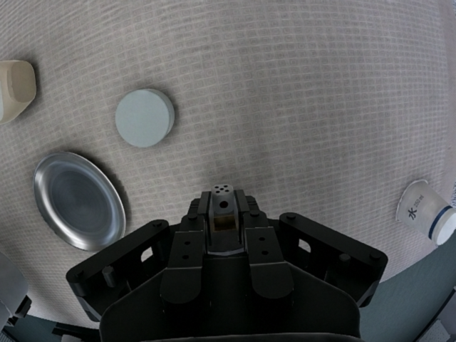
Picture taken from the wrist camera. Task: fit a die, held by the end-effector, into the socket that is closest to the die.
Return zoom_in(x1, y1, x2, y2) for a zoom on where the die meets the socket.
zoom_in(170, 160, 270, 260)
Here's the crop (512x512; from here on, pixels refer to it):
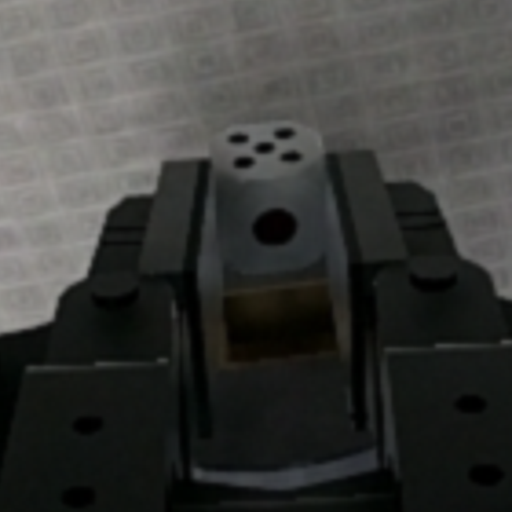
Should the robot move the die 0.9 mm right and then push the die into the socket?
No. That move goes the wrong way. Tilt the die's back end 5° left and 4° to the far side, pivoting on its leading end. Roll it 6° clockwise, as seen from its back end. Move the die 0.9 mm left. Then slide it straight in.
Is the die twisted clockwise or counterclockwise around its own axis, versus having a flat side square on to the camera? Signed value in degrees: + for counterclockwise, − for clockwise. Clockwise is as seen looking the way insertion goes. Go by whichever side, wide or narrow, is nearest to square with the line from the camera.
5
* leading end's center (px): (270, 243)
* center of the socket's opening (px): (278, 322)
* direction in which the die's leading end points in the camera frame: [0.04, 0.90, 0.43]
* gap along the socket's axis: 14.7 mm
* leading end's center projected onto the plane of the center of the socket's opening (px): (284, 323)
